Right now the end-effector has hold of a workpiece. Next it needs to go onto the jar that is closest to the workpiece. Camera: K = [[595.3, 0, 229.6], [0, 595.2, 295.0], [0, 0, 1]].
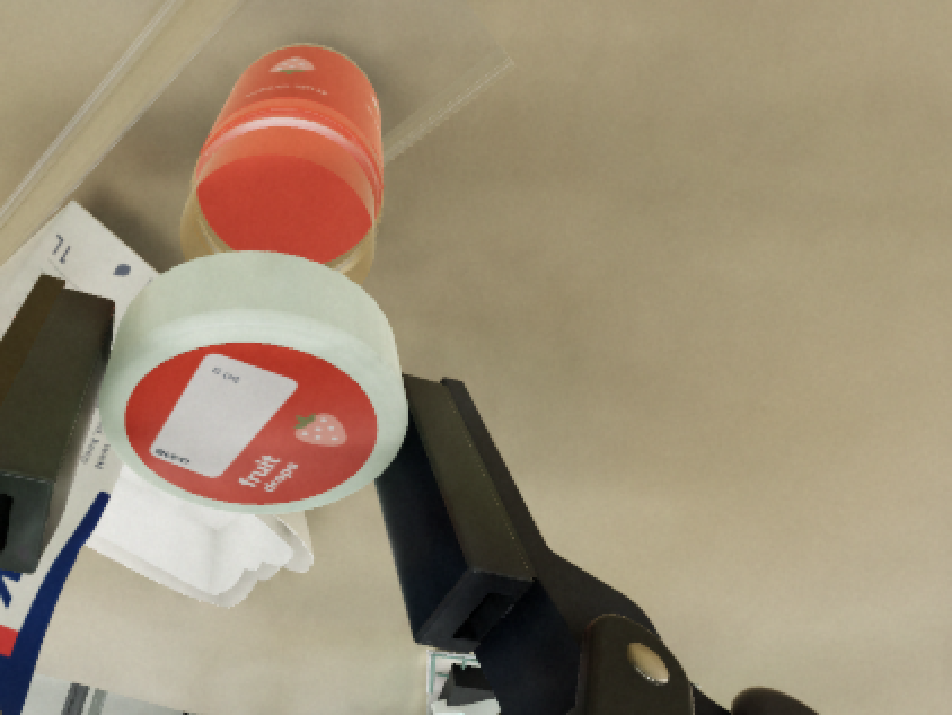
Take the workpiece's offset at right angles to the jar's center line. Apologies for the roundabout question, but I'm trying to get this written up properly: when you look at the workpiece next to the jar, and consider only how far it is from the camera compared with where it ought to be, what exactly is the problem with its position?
It's too far from the camera

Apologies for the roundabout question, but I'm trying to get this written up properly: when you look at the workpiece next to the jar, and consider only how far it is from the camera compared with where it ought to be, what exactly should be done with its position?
Move it closer to the camera

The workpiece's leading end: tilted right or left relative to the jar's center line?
left

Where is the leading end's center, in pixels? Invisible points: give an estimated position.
(253, 362)

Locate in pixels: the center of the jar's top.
(274, 246)

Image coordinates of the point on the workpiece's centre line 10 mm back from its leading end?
(251, 401)

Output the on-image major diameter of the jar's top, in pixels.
197

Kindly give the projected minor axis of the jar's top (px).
164

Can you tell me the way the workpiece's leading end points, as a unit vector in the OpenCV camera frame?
[0.06, -0.63, 0.78]

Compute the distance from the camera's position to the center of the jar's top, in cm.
14.5 cm

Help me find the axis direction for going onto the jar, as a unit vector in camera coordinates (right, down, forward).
[0.17, -0.61, 0.77]

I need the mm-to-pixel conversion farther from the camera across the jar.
3.4

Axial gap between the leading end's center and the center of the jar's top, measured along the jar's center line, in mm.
35.9 mm

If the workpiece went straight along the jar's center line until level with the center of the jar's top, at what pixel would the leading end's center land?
(273, 261)
